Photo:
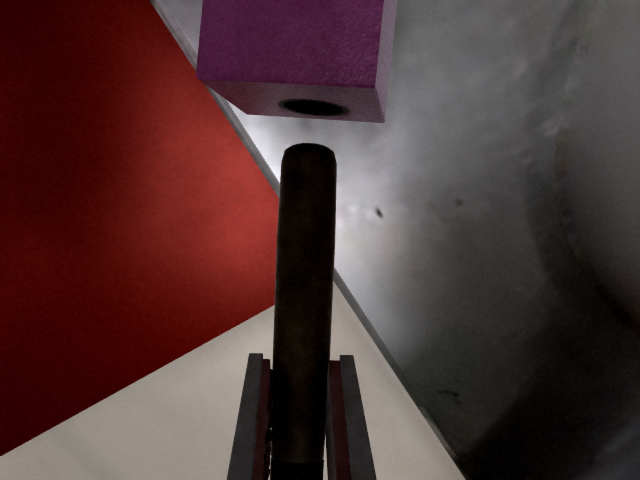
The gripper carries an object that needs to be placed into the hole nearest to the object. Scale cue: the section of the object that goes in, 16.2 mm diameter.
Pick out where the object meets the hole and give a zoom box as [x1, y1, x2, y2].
[150, 50, 500, 400]
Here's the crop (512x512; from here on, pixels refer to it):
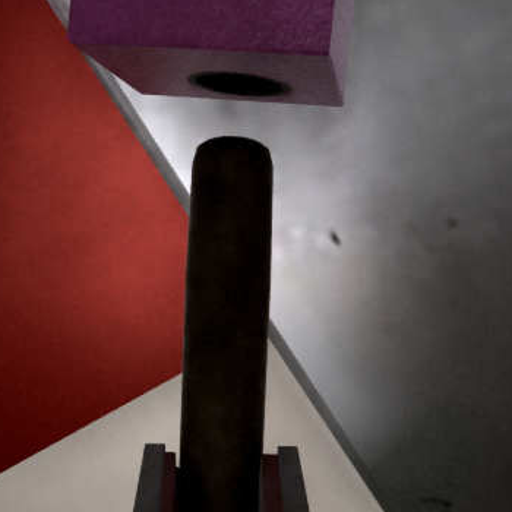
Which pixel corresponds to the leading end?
(233, 146)
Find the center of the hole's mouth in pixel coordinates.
(239, 85)
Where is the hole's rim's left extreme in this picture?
(195, 80)
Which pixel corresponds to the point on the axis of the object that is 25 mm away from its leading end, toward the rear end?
(228, 271)
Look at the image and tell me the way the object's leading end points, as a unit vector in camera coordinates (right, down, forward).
[0.03, -0.98, 0.17]
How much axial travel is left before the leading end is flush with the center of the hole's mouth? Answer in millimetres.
11.4 mm
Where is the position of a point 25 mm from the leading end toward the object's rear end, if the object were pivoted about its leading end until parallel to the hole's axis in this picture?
(220, 272)
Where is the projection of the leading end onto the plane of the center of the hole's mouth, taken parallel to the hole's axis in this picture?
(239, 88)
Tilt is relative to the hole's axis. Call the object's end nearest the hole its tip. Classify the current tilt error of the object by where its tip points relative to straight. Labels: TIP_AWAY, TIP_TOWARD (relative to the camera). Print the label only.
TIP_AWAY
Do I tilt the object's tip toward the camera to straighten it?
Yes.
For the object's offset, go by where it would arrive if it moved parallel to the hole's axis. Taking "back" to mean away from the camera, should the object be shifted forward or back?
forward
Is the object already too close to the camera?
No
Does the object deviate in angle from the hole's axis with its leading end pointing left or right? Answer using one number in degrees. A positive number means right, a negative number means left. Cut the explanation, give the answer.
-3.2
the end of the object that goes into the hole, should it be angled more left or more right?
right
